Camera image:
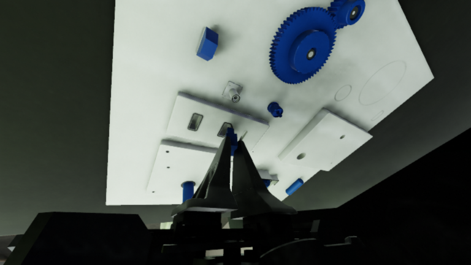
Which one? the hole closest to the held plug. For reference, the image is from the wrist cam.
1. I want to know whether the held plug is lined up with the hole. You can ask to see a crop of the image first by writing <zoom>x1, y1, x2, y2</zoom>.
<zoom>180, 70, 280, 170</zoom>
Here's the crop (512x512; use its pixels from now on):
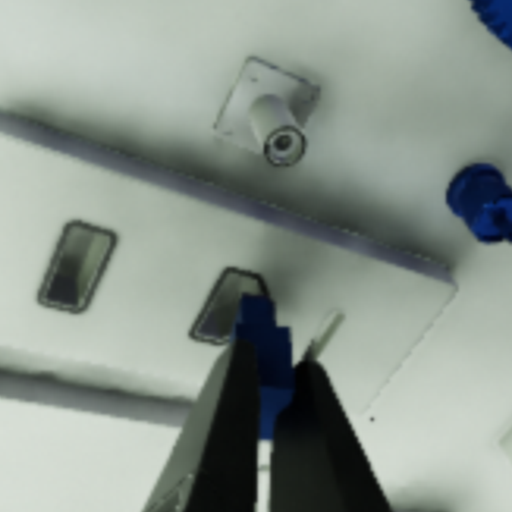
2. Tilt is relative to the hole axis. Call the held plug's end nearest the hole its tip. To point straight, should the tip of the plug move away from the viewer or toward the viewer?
away
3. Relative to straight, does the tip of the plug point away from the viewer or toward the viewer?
toward
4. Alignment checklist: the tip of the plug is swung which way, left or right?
right
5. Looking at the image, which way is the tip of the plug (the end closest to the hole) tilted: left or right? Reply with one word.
right
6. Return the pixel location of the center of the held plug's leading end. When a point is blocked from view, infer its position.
(252, 317)
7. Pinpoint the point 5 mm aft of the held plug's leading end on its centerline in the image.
(252, 334)
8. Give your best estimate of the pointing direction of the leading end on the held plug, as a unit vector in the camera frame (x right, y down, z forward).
[-0.05, -0.78, 0.62]
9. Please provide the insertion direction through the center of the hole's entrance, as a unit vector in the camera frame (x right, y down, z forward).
[-0.24, -0.64, 0.73]
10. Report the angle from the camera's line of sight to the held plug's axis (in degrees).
51
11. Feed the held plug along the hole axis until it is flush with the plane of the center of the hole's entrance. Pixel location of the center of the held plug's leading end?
(248, 305)
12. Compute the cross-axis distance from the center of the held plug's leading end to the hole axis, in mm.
4.1
